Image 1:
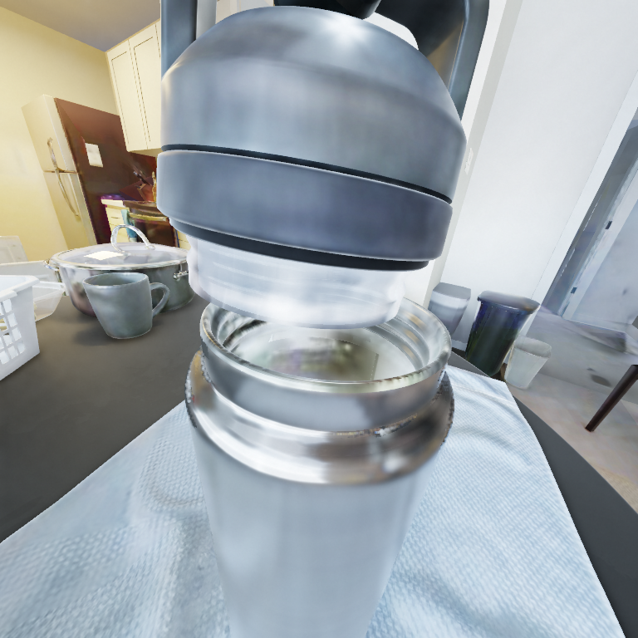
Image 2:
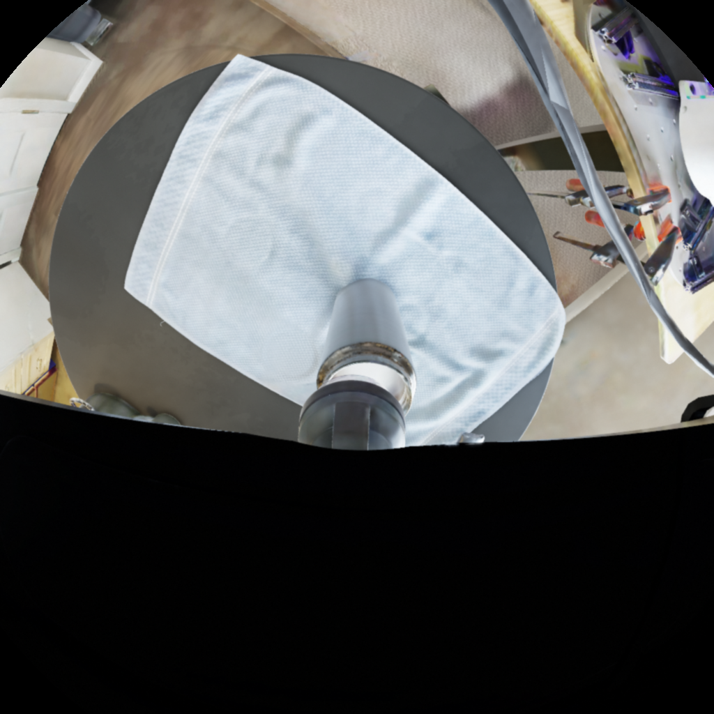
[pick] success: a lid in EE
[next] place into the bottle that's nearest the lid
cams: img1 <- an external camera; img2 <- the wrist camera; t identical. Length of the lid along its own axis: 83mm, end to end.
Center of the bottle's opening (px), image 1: (326, 309)
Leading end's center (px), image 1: (299, 284)
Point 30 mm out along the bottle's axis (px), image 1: (336, 206)
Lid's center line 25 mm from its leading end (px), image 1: (310, 205)
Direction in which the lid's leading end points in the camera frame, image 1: [-0.16, 0.90, 0.39]
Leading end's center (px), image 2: (352, 411)
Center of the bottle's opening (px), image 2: (366, 400)
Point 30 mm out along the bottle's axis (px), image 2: (367, 426)
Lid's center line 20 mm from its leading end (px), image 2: (352, 426)
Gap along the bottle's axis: 4.7 mm
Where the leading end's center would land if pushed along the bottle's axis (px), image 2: (353, 407)
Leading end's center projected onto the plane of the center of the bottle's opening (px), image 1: (298, 297)
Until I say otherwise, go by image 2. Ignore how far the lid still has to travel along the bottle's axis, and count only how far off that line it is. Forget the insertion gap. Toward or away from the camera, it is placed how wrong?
Too far away from the camera
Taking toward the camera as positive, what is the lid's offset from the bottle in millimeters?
-7.2 mm
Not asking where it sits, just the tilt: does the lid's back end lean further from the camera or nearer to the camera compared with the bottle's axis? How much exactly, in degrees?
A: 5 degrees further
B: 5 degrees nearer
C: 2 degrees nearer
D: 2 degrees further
B
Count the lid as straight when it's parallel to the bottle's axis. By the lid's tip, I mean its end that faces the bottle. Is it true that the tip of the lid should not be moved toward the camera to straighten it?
No
